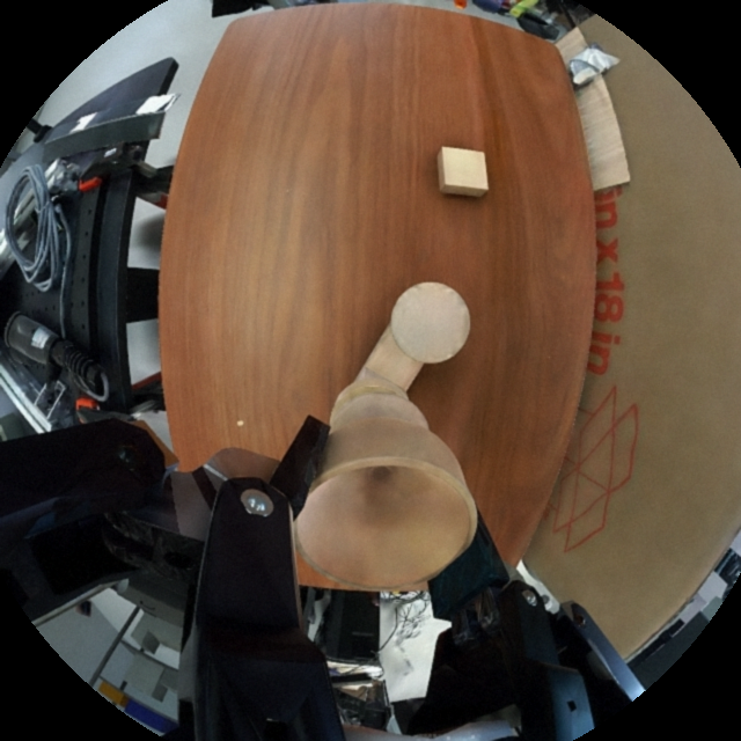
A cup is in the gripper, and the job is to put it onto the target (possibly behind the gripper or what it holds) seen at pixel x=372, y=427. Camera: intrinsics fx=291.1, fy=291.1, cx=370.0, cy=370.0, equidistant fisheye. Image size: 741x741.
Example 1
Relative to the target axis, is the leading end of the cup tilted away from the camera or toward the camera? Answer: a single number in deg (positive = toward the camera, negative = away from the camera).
-1
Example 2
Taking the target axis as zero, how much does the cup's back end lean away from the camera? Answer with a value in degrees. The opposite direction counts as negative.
-1
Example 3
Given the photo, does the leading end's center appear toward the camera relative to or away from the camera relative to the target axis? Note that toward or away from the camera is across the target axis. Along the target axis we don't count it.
Toward
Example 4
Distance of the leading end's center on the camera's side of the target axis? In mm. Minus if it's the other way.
2.0
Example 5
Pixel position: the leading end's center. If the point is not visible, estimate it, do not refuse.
[378, 438]
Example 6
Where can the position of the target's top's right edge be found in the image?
[416, 426]
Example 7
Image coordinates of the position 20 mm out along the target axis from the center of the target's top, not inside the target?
[372, 447]
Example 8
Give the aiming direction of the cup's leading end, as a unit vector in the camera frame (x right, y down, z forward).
[0.01, -0.21, 0.98]
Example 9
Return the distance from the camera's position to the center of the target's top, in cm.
13.7 cm
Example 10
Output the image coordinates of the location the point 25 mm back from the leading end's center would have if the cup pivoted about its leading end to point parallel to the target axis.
[380, 471]
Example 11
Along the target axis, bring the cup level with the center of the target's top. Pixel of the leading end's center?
[378, 423]
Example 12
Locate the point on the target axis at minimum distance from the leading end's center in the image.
[372, 443]
